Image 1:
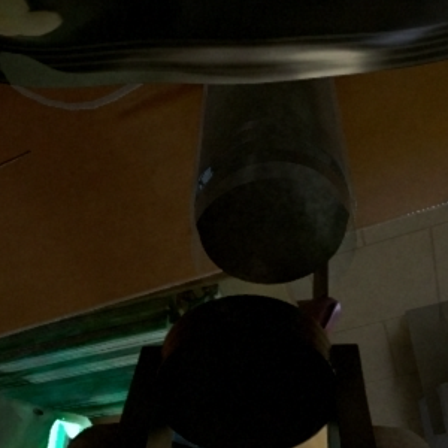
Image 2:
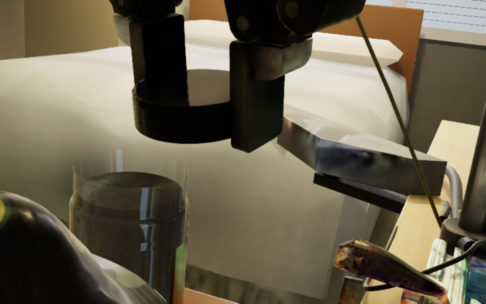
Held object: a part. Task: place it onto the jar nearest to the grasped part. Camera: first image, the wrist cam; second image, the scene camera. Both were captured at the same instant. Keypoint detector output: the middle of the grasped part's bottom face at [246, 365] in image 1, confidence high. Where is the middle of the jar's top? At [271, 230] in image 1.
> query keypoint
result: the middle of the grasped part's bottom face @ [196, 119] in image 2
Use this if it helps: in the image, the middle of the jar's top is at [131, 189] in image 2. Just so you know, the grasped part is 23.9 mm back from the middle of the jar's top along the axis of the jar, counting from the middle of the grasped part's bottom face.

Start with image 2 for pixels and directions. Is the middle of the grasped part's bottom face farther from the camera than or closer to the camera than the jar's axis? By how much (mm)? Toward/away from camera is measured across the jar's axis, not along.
Farther, 11 mm
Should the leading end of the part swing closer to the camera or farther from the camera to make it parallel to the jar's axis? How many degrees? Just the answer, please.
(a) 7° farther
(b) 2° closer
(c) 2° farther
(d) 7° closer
d
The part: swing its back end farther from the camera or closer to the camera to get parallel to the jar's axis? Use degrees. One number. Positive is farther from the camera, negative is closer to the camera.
7
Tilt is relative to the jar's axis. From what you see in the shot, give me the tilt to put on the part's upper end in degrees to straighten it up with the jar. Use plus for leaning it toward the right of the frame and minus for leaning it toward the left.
7°
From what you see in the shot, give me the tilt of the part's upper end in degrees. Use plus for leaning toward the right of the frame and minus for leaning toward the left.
-7°
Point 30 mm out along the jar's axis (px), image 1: [274, 319]
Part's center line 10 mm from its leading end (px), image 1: [245, 392]
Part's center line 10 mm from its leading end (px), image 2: [194, 93]
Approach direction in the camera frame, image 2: [-0.09, 0.95, 0.30]
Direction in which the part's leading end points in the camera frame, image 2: [0.02, 0.91, 0.42]
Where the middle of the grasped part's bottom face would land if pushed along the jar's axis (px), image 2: [192, 180]
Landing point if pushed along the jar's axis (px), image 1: [246, 299]
